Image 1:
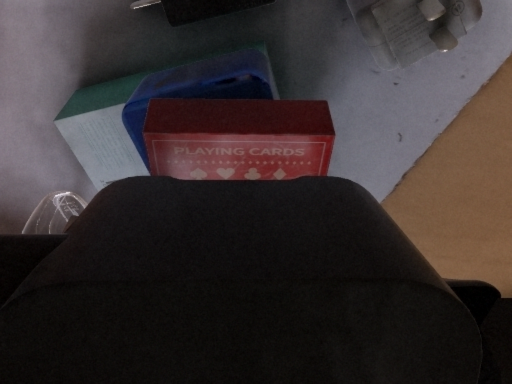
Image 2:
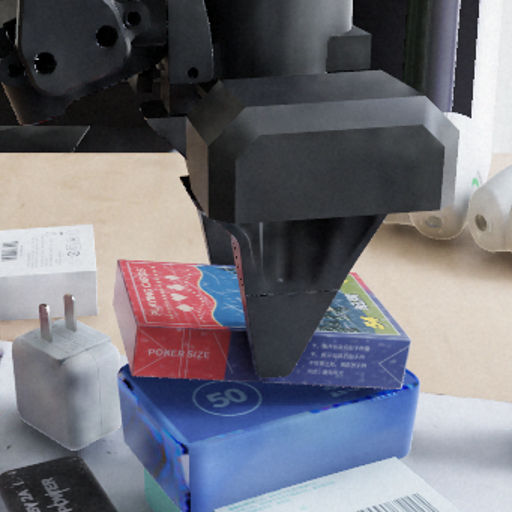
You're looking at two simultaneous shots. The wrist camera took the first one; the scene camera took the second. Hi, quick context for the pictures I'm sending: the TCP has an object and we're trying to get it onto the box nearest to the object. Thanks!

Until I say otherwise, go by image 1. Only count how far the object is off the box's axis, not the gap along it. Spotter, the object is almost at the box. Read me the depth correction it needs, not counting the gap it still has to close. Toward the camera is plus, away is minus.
-5.1 mm

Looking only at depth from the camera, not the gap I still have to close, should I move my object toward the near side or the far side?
Toward the far side.

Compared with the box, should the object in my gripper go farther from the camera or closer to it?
It should go farther from the camera.

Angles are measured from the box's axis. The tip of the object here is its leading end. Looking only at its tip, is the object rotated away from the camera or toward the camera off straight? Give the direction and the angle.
Toward the camera, 8°

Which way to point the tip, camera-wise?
Away from the camera.

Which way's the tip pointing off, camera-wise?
Toward the camera.

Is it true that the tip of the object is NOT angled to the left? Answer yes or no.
no

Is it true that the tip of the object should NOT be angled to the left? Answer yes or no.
yes

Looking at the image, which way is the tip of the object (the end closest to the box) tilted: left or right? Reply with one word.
left

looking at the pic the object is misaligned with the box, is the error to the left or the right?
to the right

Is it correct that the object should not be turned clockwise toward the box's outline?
Yes
